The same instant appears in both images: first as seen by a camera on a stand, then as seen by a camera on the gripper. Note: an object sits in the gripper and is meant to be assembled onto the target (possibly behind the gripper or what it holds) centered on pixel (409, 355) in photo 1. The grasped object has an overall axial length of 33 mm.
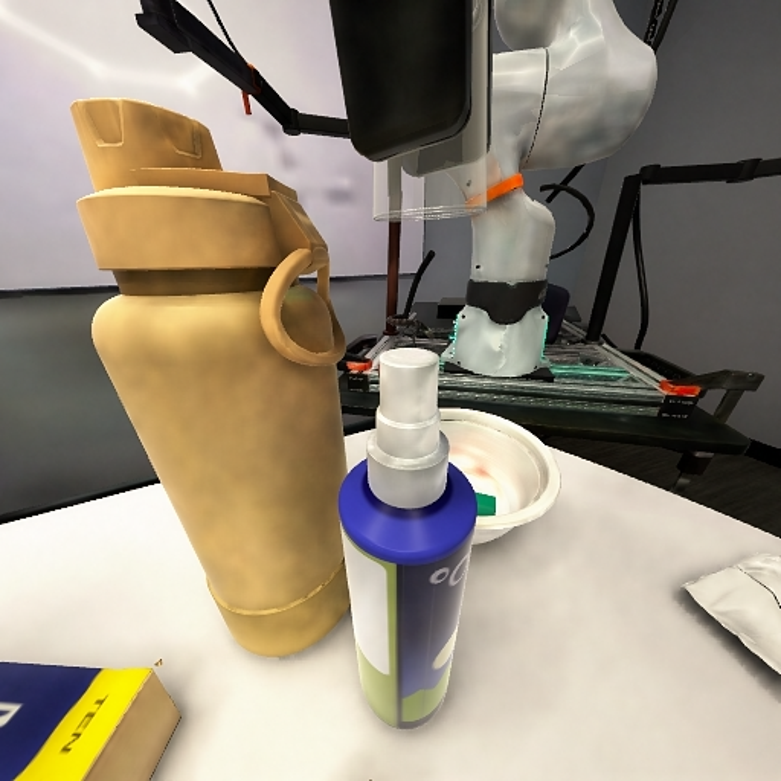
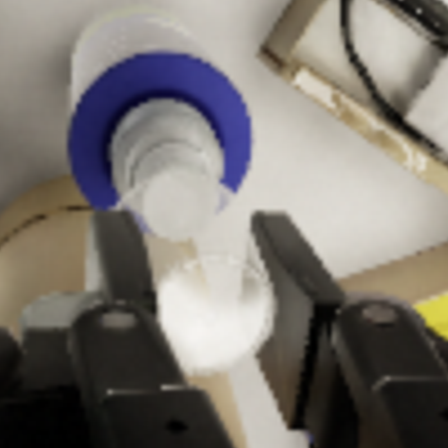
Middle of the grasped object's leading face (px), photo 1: (428, 216)
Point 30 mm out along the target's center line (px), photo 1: (410, 239)
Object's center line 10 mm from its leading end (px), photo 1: (428, 165)
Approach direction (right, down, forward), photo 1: [0.02, 0.90, 0.43]
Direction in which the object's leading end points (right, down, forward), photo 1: [0.06, 0.87, 0.48]
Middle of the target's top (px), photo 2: (179, 203)
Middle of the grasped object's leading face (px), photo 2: (176, 242)
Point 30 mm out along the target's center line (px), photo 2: (193, 250)
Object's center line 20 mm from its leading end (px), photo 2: (195, 284)
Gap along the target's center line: 0.035 m
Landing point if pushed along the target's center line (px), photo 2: (162, 188)
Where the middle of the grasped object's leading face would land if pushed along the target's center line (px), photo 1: (423, 353)

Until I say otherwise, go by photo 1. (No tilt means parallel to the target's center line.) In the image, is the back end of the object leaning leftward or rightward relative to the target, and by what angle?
Leftward, 2°

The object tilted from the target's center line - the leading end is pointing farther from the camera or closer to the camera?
Farther

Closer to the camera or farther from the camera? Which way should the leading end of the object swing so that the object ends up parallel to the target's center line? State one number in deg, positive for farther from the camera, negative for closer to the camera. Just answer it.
-4

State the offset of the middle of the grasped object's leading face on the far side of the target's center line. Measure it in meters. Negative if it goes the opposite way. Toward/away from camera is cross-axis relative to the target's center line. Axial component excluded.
+0.003

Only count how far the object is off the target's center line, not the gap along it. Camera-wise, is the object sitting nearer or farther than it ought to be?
farther

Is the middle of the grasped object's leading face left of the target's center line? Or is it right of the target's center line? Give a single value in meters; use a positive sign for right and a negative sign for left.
+0.004

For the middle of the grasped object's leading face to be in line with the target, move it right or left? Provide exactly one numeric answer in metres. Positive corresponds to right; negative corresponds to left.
-0.004

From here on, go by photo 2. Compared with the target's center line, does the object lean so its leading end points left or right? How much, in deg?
4° left

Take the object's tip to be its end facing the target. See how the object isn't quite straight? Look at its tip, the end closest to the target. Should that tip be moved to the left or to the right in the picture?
Right

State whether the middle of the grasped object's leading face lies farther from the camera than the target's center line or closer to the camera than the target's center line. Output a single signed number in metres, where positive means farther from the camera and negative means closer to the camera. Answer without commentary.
-0.004

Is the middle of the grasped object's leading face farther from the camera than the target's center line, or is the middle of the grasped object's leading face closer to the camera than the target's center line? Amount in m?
0.004 m closer
